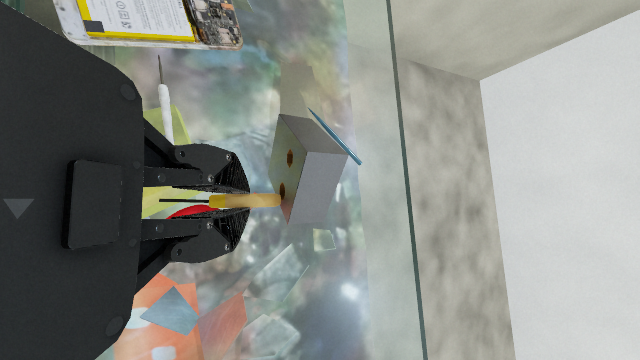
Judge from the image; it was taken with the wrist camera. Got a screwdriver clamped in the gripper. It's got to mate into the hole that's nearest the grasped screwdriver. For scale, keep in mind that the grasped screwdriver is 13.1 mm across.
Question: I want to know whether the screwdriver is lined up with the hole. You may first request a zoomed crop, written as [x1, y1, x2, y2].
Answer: [220, 160, 320, 260]
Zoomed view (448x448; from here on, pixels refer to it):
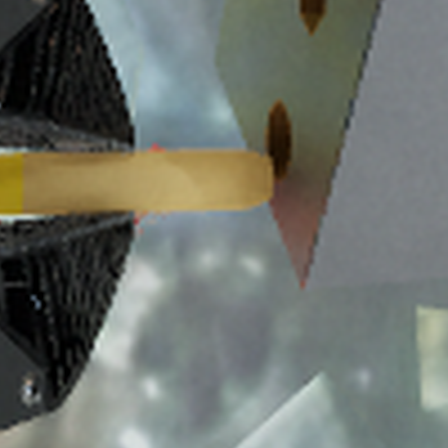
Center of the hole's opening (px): [278, 141]
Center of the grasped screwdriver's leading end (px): [266, 179]
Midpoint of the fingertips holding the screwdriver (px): [112, 182]
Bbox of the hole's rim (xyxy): [266, 103, 290, 179]
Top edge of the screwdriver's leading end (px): [266, 154]
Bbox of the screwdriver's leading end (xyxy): [259, 154, 274, 203]
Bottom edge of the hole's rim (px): [278, 179]
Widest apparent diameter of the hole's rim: 76 px
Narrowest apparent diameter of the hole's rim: 24 px
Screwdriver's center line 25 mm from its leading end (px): [150, 181]
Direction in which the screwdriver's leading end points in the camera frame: [0.89, 0.02, 0.46]
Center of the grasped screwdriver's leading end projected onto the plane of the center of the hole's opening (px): [282, 178]
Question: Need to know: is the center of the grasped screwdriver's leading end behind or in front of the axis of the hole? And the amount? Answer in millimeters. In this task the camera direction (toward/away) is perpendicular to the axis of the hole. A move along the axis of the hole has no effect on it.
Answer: Unclear from this view: probably between 10 mm in front and 3 mm behind. A closer look or another angle would help.
